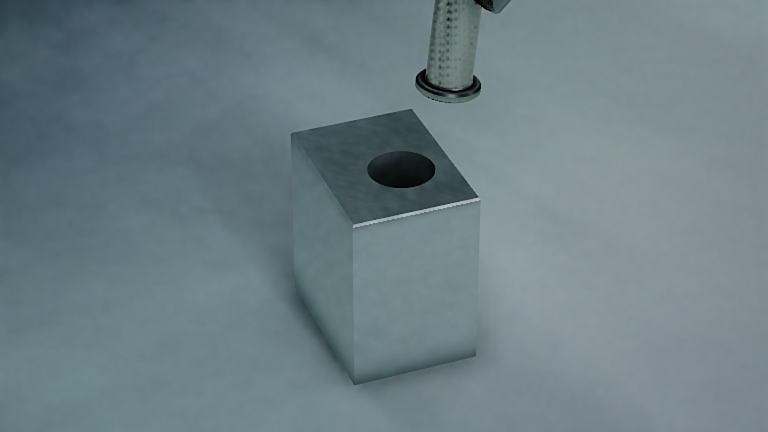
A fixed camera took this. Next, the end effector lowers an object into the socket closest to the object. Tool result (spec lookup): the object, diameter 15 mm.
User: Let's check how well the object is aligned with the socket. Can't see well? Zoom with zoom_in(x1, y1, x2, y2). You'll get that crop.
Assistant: zoom_in(290, 0, 620, 330)
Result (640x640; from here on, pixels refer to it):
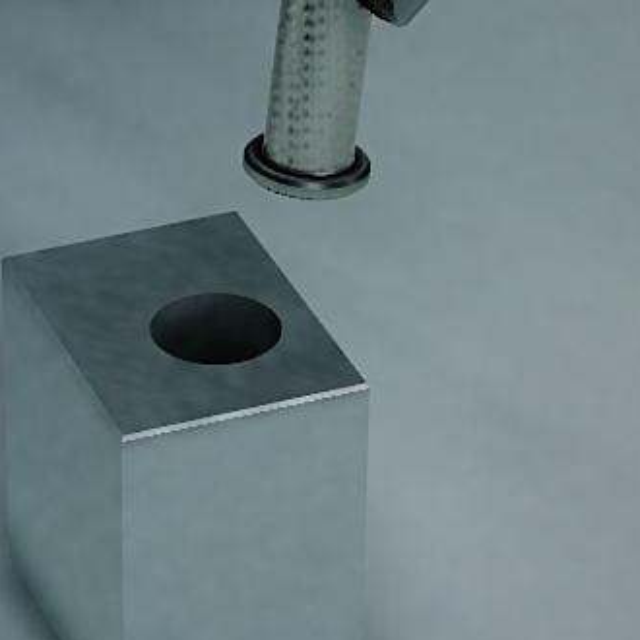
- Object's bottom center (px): (305, 171)
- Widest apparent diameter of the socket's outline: 132 px
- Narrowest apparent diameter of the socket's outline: 71 px
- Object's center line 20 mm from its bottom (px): (325, 17)
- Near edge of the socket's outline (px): (214, 364)
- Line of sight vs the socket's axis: 57°

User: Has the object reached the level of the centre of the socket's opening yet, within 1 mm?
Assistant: No
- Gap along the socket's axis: 2.07 cm
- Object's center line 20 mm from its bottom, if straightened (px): (308, 21)
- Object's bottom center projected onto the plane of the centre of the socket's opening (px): (303, 320)

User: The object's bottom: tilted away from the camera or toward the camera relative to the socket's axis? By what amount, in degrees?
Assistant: Toward, 4°

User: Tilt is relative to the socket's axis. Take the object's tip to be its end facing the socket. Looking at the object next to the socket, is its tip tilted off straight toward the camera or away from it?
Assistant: Its tip is tilted off toward the camera.

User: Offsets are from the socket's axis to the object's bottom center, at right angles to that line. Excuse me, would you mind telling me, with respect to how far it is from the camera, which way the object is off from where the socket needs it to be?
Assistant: Too far from the camera

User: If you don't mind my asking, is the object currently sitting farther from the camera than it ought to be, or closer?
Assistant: farther

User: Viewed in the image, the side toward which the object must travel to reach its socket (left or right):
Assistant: Left

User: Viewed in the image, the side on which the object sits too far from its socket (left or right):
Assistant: Right
